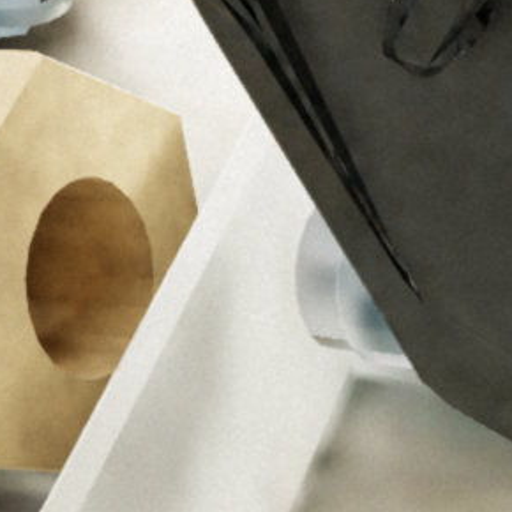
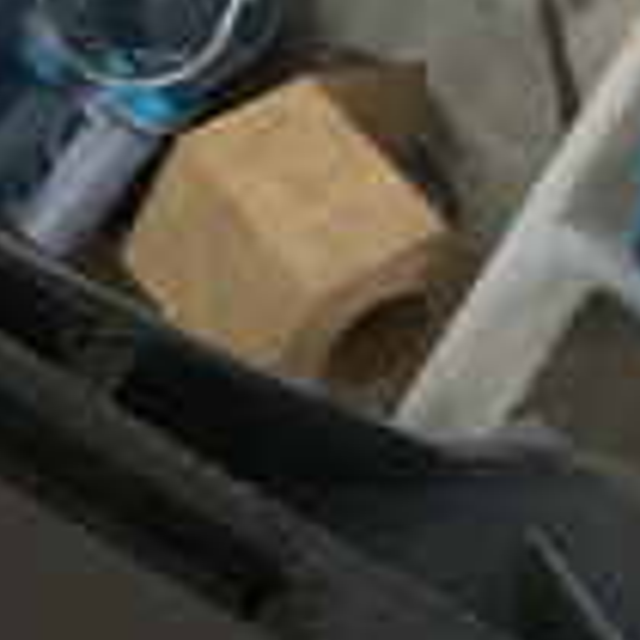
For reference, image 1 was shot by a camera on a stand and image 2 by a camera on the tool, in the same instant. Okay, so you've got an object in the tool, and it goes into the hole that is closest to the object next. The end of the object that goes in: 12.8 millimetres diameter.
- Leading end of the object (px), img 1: [333, 267]
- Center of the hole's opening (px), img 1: [93, 279]
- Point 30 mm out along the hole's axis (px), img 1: [450, 313]
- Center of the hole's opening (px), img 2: [374, 343]
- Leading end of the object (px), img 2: [495, 452]
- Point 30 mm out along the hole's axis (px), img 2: [547, 537]
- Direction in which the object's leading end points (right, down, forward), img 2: [-0.66, -0.67, 0.35]
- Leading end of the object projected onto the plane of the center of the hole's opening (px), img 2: [382, 326]
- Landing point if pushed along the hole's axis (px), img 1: [104, 247]

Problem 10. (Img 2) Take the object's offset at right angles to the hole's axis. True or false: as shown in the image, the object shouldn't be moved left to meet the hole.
False

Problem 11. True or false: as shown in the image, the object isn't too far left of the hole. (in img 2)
True

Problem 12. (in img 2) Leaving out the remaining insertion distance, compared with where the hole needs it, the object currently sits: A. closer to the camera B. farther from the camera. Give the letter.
A

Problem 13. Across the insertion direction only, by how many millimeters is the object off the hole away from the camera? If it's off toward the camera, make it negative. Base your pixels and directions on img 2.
-2.0 mm

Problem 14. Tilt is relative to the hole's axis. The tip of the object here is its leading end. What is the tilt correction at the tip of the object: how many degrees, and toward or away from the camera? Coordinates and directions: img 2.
2° away from the camera

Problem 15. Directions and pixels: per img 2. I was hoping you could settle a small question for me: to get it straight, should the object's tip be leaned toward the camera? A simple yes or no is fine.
No

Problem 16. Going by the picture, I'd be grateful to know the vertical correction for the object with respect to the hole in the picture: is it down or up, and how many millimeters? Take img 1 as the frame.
Down, 2.5 mm
